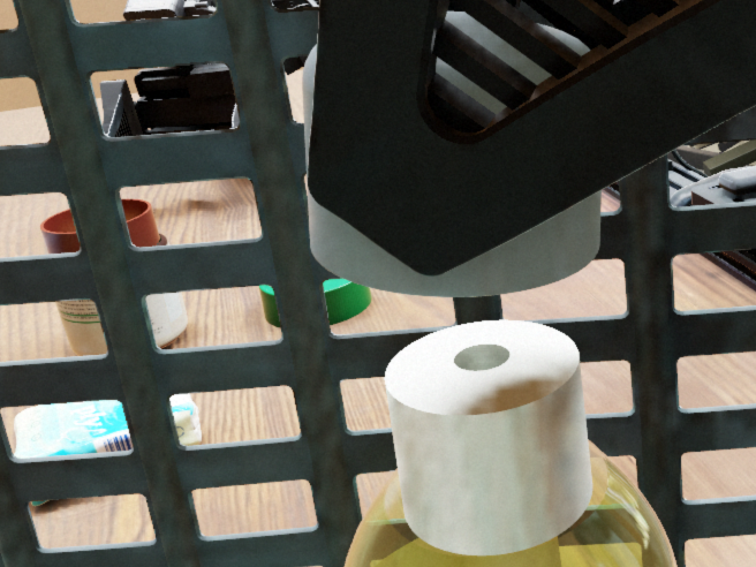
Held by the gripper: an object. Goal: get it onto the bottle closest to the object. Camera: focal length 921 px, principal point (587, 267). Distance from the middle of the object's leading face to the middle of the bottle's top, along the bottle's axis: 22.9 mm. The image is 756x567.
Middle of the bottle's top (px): (481, 357)
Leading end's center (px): (458, 239)
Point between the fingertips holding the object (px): (425, 176)
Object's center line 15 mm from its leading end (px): (457, 116)
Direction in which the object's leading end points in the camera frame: [-0.05, 0.92, 0.38]
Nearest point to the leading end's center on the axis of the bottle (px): (462, 205)
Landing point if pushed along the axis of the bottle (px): (479, 403)
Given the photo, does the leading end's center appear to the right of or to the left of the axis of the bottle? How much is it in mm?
1.1 mm left
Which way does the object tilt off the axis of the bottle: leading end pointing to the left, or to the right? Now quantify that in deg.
6° left
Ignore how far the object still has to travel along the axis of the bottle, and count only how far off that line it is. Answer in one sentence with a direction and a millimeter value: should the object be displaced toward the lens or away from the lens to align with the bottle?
It should be displaced 12.5 mm away from the lens.
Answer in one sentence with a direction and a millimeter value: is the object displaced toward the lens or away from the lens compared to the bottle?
It is displaced 12.5 mm toward the lens.
